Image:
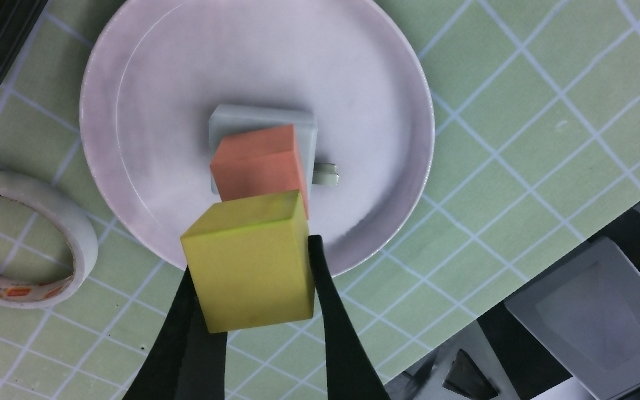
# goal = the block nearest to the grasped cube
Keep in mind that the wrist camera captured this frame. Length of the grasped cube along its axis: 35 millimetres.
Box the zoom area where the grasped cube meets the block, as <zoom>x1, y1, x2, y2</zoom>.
<zoom>130, 50, 420, 340</zoom>
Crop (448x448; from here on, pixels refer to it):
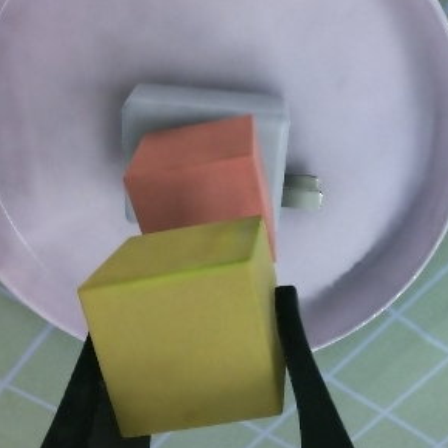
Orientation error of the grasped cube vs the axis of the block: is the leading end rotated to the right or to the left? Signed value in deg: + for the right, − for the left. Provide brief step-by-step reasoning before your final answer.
Leading end at (210, 288)
30 mm back along its center line: (187, 343)
If it were straight, that would be at (200, 370)
The difference has a component of 16.2 px to the left
At about 4.92 px/mm, that's 16.2 / 4.92 = 3.3 mm
Its back end leans asin(3.3 / 30) = 6° that way, so its leading end points to the right
=> 6
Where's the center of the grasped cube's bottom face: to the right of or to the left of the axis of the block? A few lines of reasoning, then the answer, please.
Leading end at (210, 288), block at (202, 223)
Gap along the axis ≈ 21.6 mm
Pushed straight on, it lands at (215, 245)
Its miss has a component of 15.9 px to the right
Scale that way ≈ 3.6 px/mm
Offset = 15.9 / 3.6 = 4.4 mm
=> Right
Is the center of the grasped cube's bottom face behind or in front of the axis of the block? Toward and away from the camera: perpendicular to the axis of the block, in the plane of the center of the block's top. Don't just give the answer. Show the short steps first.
Leading end at (210, 288), block at (202, 223)
Gap along the axis ≈ 21.6 mm
Pushed straight on, it lands at (215, 245)
Its miss has a component of 20.3 px away from the viewer
Scale that way ≈ 3.1 px/mm
Offset = 20.3 / 3.1 = 6.5 mm
=> Behind
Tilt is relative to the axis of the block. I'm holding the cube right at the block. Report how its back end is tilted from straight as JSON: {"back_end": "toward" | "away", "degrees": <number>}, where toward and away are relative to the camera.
{"back_end": "toward", "degrees": 12}
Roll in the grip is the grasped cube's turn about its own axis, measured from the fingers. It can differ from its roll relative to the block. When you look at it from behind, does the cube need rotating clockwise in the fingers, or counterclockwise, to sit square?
clockwise
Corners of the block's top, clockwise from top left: (120, 177), (252, 153), (277, 264), (158, 285)
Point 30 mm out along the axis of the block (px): (192, 283)
